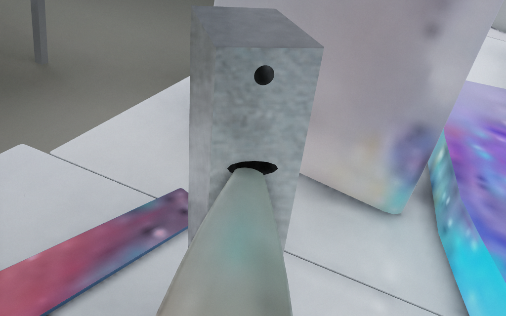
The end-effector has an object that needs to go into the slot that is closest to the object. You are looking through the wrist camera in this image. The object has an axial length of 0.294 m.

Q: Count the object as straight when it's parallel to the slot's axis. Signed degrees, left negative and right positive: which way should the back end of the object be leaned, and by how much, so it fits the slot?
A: +17°
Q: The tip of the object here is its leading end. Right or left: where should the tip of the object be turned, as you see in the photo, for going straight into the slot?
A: left
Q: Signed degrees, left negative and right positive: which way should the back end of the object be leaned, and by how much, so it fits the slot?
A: +17°
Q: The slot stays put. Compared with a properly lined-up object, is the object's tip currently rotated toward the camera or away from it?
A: The tip is rotated 10° away from the camera.
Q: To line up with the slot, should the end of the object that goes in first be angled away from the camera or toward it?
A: toward
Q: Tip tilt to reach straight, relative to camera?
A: 10° toward the camera.
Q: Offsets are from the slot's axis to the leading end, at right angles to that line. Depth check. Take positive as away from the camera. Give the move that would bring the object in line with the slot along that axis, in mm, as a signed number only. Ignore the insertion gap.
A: +2.8
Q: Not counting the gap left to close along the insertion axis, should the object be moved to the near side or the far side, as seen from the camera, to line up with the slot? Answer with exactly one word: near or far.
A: far
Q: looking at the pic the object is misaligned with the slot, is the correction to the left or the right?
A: to the right
